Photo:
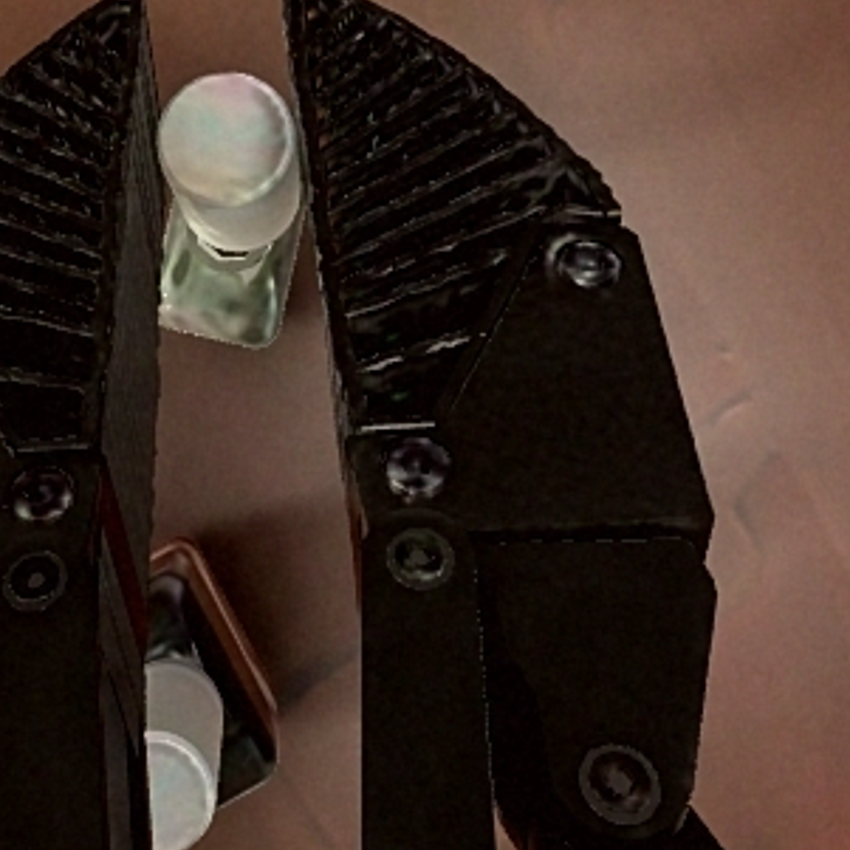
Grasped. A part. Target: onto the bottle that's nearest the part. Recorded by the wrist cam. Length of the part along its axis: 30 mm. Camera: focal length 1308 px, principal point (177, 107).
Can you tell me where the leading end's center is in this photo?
(239, 191)
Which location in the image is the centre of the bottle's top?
(228, 228)
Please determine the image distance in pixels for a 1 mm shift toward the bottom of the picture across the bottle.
7.3
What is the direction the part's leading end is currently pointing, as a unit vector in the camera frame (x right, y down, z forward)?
[0.10, 0.27, 0.96]
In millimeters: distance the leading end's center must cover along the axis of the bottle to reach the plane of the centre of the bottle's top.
Can't tell exactly from nearly end-on: about 1 to 20 mm. A look from the side would help.
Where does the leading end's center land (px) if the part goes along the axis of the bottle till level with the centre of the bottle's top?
(239, 192)
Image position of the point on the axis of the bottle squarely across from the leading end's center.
(228, 228)
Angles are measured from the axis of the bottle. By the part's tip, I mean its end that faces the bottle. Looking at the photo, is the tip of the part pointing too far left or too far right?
It's pointing too far right.
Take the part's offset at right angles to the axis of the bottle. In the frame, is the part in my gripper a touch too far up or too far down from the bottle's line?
up
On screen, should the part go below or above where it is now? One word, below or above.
below
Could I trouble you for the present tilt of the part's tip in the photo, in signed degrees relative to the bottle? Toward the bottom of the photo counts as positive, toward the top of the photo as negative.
+9.7°
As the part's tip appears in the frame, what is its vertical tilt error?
Tip tilted down
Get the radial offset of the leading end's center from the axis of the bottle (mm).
5.1
